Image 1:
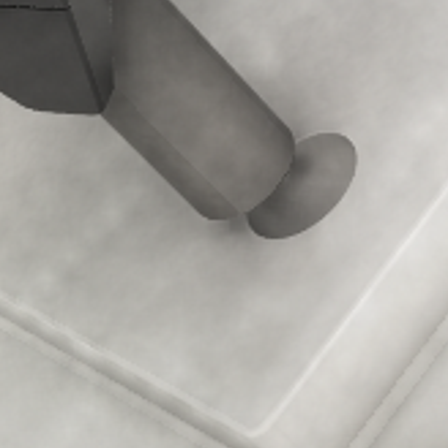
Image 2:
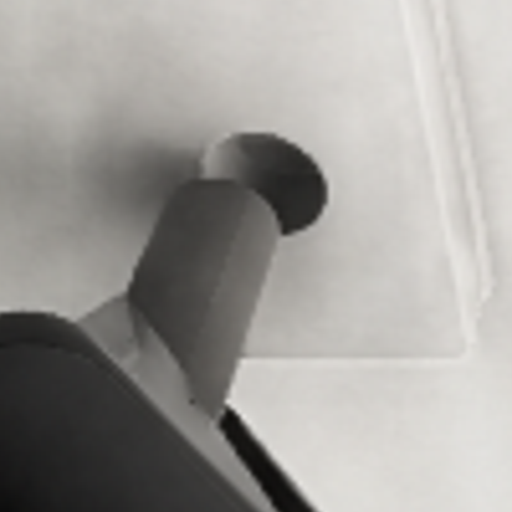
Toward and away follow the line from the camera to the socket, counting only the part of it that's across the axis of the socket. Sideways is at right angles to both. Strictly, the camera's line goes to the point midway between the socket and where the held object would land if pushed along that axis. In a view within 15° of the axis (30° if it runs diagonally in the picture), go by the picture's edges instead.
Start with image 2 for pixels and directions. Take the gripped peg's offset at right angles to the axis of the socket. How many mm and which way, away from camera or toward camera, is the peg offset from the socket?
5.1 mm away from the camera.
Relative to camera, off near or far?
Far
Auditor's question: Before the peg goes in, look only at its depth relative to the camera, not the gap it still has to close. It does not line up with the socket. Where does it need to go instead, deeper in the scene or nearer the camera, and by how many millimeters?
Nearer the camera, 5.1 mm
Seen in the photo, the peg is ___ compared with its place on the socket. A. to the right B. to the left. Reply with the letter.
B
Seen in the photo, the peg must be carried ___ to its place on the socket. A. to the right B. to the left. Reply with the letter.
A
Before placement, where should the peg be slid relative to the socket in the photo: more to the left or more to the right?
It should be slid more to the right.
